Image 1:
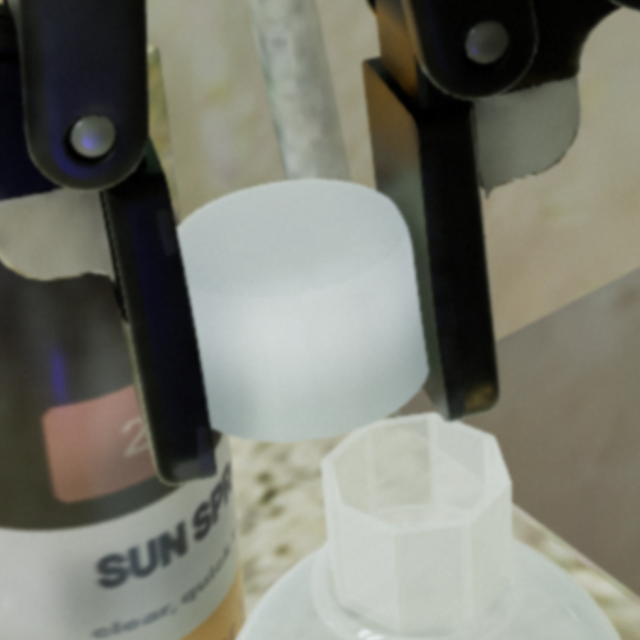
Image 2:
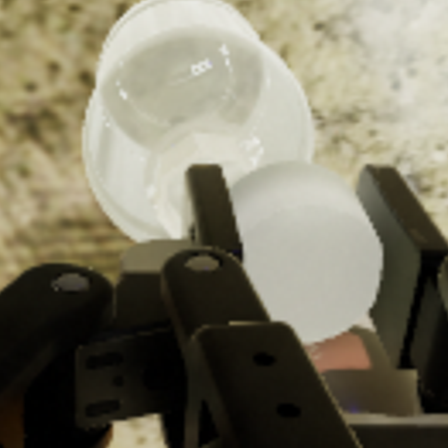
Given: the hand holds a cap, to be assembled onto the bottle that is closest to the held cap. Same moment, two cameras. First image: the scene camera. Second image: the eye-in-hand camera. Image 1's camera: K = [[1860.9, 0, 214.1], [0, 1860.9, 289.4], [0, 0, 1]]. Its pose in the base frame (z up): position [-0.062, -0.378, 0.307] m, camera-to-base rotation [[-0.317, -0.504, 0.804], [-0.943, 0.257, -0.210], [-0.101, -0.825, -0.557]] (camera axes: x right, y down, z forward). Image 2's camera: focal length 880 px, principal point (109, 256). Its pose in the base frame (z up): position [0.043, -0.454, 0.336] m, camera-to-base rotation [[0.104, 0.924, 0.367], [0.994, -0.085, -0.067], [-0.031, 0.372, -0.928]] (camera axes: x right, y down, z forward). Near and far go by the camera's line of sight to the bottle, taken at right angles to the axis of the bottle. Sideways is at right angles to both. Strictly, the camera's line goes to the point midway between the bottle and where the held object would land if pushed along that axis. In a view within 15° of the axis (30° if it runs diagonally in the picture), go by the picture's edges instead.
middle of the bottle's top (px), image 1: (413, 471)
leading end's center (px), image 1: (305, 374)
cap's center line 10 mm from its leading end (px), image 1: (294, 299)
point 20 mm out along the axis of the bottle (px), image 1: (406, 339)
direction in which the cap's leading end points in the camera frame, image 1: [0.15, 0.88, 0.46]
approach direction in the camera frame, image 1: [0.10, 0.82, 0.56]
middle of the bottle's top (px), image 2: (211, 203)
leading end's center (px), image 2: (285, 230)
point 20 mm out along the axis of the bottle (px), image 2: (219, 237)
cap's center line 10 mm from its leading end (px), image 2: (295, 255)
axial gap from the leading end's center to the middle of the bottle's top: 18.9 mm
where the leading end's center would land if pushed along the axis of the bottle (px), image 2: (271, 199)
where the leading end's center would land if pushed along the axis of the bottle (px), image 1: (316, 498)
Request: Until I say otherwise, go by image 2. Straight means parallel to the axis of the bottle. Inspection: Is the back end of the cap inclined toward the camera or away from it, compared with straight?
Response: The back end is inclined 7° away from the camera.
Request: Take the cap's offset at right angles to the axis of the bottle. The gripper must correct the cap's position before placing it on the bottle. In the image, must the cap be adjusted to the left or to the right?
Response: To the left
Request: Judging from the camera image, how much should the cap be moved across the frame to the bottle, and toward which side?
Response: 12.1 mm toward the left
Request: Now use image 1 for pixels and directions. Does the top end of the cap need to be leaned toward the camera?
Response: Yes
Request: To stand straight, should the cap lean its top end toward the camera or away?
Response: toward
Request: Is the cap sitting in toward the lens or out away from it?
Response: in
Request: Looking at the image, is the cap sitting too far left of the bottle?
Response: Yes
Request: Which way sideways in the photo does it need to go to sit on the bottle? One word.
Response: right
